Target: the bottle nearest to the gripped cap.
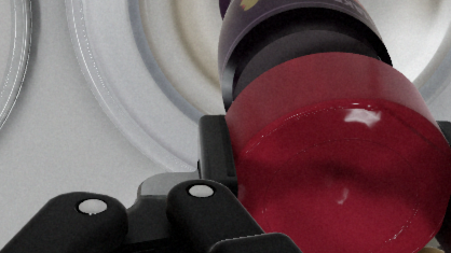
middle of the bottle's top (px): (313, 106)
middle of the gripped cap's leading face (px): (323, 143)
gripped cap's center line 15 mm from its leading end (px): (335, 184)
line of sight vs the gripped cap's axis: 37°
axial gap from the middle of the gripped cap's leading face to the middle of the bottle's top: 20.9 mm
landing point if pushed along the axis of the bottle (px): (312, 107)
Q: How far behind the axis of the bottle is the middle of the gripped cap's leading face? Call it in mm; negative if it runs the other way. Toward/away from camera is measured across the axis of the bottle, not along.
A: 0.2
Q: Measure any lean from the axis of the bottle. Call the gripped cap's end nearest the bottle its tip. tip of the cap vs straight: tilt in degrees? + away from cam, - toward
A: -9°
